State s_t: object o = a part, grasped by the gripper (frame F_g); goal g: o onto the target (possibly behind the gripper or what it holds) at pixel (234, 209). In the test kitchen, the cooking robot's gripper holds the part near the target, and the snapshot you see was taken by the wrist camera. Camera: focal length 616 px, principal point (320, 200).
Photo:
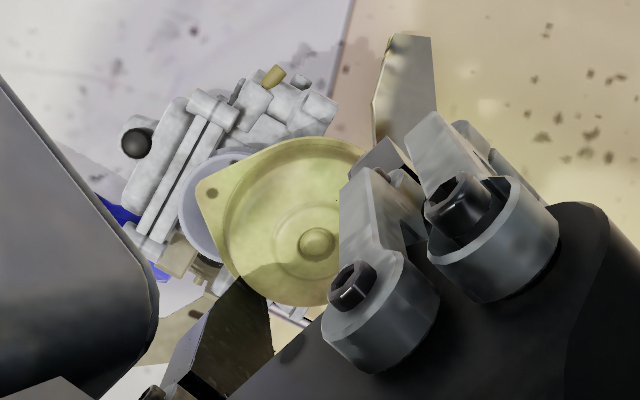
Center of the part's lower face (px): (309, 224)
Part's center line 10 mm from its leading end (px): (315, 241)
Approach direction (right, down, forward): [-0.03, -0.14, 0.99]
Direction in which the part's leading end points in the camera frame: [-0.18, -0.41, 0.89]
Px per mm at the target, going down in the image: 3.3
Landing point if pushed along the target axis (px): (308, 216)
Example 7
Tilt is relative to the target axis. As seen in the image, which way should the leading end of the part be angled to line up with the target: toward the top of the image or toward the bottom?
bottom
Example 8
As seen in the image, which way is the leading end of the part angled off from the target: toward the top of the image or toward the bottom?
top
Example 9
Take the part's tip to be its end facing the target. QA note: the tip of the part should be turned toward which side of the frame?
Right
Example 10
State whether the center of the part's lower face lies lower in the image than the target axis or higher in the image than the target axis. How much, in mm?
2.3 mm lower
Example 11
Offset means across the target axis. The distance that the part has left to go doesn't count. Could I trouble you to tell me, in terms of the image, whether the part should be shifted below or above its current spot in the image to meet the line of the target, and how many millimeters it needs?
Above, 2.3 mm
